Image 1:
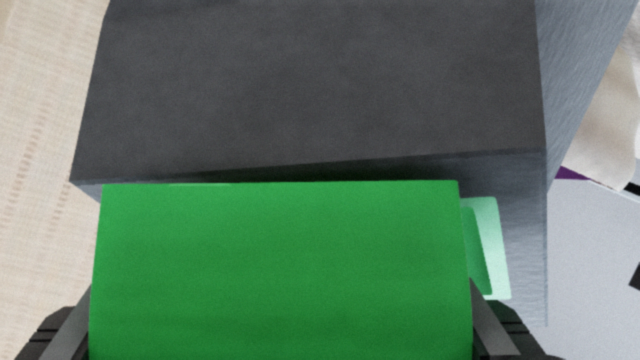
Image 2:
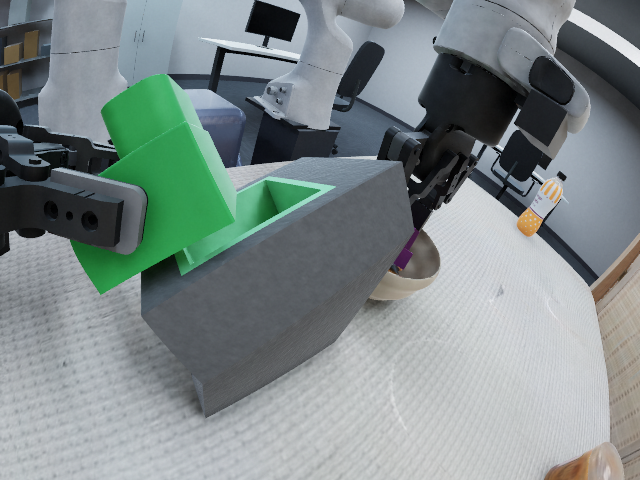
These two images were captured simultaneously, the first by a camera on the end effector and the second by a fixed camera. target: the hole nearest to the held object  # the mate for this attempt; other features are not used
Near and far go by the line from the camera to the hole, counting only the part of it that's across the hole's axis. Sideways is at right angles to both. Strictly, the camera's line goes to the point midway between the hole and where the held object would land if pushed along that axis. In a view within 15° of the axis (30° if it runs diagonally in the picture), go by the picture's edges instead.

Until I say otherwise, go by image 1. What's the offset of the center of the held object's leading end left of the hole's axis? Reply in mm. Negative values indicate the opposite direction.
16.5
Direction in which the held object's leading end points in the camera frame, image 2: [0.36, 0.84, 0.41]
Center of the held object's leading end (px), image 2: (175, 234)
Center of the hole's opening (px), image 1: (353, 262)
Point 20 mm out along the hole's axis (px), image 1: (350, 342)

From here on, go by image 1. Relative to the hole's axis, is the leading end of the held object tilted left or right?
Left

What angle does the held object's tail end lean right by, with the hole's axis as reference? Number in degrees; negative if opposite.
4

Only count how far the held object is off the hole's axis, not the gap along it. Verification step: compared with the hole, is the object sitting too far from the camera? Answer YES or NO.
NO
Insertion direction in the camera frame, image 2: [0.29, 0.83, 0.47]
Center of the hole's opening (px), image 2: (236, 211)
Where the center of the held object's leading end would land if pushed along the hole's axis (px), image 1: (285, 217)
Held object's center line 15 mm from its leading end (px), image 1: (283, 316)

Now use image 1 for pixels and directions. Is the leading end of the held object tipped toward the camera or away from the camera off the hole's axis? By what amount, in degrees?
3 degrees away
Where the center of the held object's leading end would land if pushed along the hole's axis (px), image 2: (183, 247)
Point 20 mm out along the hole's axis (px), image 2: (220, 175)
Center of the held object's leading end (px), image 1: (283, 248)

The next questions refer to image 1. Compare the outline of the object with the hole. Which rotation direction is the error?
Clockwise

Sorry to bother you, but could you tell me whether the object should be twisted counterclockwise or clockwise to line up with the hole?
Counterclockwise

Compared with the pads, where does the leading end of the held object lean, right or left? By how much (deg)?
0 degrees
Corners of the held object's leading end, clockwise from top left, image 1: (98, 183), (458, 179), (410, 292), (158, 296)

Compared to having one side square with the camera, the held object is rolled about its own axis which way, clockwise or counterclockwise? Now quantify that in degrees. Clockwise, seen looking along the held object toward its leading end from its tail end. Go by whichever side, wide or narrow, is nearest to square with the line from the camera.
1 degree counterclockwise
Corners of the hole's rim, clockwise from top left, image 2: (174, 228), (265, 179), (322, 189), (190, 265)
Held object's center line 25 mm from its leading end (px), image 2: (149, 185)

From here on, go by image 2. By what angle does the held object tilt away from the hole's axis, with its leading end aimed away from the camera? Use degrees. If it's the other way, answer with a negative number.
-5
